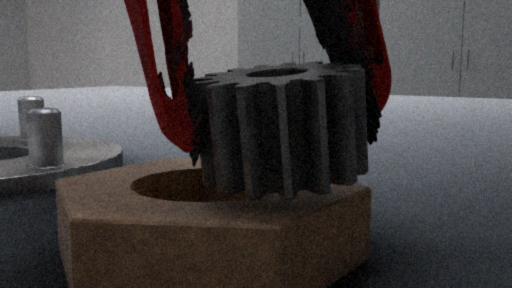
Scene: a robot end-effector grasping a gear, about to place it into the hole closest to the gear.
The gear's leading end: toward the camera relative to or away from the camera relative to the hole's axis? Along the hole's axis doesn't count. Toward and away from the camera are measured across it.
toward
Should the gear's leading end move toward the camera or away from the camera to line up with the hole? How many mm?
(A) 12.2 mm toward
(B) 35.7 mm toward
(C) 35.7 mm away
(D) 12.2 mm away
D
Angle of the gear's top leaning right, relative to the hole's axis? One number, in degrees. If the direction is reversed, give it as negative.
-5
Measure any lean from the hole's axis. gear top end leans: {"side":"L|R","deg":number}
{"side":"L","deg":5}
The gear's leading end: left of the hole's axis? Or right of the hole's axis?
right
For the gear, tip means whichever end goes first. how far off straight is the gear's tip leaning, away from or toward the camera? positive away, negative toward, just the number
+6°
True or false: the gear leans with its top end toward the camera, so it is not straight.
True
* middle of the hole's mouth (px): [208, 182]
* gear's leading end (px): [284, 171]
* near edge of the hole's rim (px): [202, 202]
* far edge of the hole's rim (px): [212, 168]
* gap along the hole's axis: 5.5 mm
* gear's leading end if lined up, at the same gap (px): [208, 163]
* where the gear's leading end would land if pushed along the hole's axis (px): [284, 192]
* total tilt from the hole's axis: 8 degrees
